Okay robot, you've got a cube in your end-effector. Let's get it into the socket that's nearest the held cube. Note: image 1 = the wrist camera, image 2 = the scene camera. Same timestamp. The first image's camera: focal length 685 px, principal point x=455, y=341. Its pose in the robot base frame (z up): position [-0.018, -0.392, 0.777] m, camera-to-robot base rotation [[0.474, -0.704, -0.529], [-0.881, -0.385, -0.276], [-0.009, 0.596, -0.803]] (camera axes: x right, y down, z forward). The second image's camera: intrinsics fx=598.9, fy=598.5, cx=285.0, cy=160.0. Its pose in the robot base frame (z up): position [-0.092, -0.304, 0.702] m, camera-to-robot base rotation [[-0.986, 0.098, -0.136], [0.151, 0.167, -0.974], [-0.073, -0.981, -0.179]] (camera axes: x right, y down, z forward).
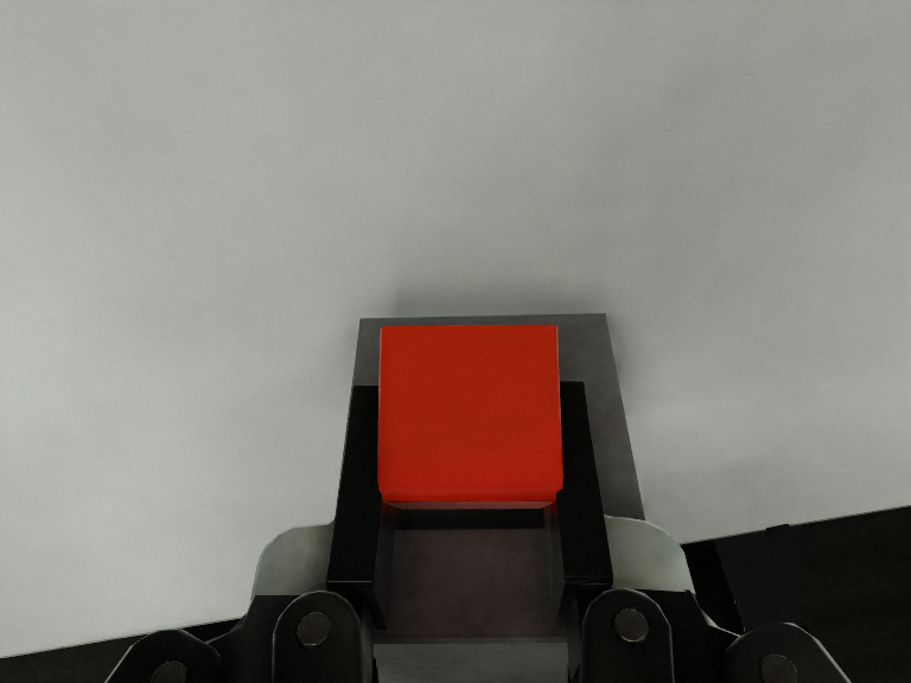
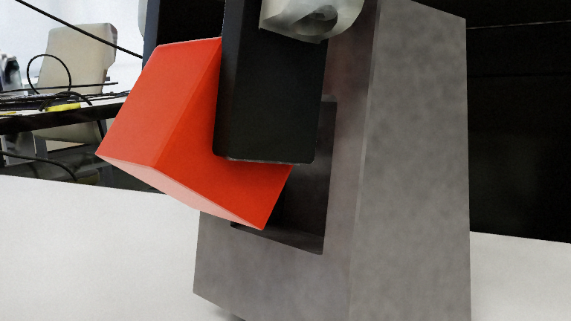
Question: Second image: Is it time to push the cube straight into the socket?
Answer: No. Swing the cube's rear end 25 degrees toward the bottom of the picture, pivoting on its leading end. Then slide it straight in.
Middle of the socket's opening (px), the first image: x=469, y=451
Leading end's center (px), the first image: x=470, y=435
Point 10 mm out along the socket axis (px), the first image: x=468, y=425
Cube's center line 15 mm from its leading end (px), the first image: x=470, y=423
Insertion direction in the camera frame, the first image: [0.03, 0.65, 0.76]
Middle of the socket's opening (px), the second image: x=278, y=167
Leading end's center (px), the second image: x=254, y=163
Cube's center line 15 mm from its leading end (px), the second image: x=205, y=131
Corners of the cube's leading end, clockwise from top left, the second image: x=245, y=107, x=322, y=111, x=264, y=232, x=193, y=209
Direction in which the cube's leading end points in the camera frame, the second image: [0.67, 0.46, 0.58]
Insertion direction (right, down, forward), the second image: [0.77, 0.05, 0.63]
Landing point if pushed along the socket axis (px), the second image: x=278, y=164
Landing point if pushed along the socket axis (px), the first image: x=470, y=454

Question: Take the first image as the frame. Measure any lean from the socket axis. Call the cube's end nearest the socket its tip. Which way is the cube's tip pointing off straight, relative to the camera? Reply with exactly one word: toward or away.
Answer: away

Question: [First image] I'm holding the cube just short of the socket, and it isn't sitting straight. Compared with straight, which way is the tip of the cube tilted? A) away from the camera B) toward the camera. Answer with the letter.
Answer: A
